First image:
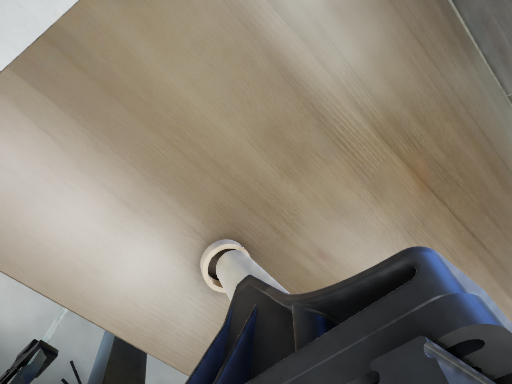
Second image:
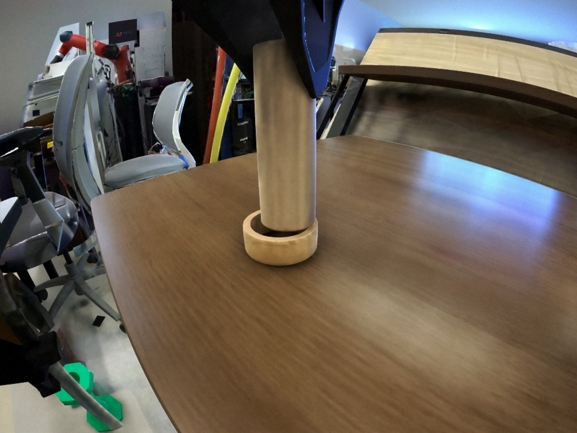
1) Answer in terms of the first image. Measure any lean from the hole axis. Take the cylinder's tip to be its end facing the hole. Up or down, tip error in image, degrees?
Down 2°
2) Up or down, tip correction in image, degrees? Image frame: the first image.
Up 2°
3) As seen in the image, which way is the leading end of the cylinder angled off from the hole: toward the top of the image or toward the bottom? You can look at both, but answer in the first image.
bottom
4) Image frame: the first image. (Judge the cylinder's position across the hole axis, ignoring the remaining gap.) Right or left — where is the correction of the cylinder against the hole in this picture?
Left
